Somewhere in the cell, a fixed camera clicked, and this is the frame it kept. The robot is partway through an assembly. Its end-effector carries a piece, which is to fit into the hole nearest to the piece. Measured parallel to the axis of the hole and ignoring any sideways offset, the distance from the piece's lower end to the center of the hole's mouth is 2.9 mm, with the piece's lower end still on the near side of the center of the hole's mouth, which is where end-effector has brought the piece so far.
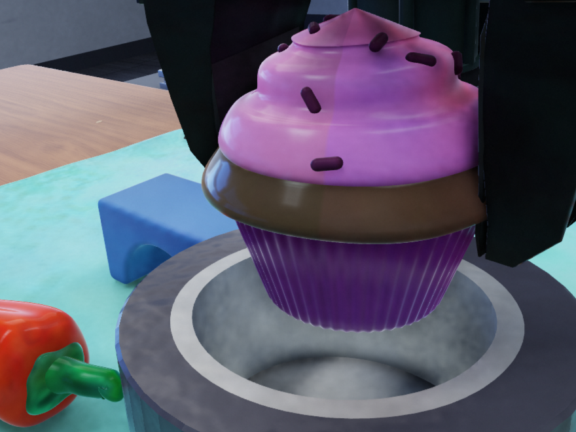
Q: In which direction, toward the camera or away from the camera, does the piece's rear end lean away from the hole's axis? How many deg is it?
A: away, 1°
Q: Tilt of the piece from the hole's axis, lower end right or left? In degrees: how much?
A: left, 1°
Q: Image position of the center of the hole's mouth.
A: x=336, y=305
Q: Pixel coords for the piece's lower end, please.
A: x=351, y=291
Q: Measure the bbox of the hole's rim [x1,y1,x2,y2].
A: [192, 242, 496, 399]
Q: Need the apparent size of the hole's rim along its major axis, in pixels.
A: 305 px
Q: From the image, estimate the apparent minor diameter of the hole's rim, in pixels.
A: 157 px
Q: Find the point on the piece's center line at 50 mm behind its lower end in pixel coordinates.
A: x=353, y=12
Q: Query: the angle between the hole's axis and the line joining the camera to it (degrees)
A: 59°
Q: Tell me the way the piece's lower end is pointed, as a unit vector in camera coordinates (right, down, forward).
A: [0.09, 0.93, 0.36]
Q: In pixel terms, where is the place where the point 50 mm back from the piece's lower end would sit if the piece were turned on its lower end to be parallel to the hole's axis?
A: x=347, y=13
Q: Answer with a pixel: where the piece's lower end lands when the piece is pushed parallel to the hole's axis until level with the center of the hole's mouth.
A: x=351, y=304
